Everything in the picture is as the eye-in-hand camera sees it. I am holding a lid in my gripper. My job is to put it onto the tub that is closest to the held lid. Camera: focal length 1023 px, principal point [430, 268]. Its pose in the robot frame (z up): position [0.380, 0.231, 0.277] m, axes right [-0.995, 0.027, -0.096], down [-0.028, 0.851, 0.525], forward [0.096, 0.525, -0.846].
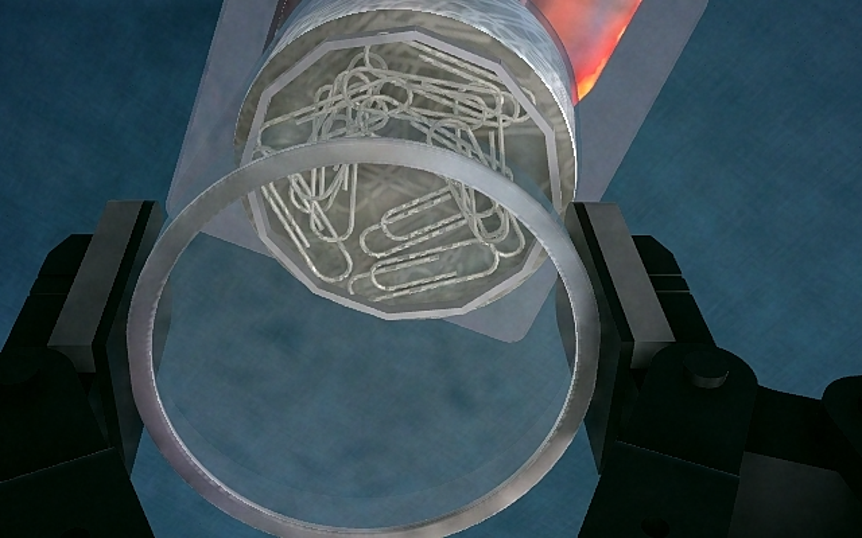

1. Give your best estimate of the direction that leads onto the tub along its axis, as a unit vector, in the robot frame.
[0.00, 0.00, -1.00]
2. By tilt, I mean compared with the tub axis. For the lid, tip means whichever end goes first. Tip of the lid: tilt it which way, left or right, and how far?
7° to the right
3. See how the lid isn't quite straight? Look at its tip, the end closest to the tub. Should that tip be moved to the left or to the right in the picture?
Right
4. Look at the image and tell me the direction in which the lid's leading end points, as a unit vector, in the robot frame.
[0.16, 0.11, -0.98]
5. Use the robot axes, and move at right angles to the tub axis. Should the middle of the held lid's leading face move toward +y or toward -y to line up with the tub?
-y
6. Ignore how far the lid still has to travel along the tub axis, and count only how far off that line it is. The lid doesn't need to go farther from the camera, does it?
No, it doesn't.
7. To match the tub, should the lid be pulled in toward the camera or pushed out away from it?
Pulled in
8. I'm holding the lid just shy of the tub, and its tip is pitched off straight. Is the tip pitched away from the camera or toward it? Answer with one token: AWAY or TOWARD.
AWAY
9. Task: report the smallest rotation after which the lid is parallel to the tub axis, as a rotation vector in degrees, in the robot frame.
[-6, 9, 0]
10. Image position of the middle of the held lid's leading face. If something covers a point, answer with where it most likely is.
[366, 321]
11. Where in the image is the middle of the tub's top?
[399, 187]
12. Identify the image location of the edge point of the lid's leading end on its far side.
[324, 495]
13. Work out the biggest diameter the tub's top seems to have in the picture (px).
322 px
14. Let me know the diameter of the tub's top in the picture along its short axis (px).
283 px
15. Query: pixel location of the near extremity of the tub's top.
[440, 35]
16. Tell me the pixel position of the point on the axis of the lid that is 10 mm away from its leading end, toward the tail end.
[366, 357]
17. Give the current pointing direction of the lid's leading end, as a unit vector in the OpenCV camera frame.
[-0.06, -0.43, 0.90]
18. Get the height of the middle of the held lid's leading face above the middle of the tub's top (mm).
35.7 mm
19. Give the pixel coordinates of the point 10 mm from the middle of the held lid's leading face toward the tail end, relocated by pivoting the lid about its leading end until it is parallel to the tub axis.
[355, 364]
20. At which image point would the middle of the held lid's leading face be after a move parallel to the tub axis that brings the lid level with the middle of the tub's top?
[398, 202]
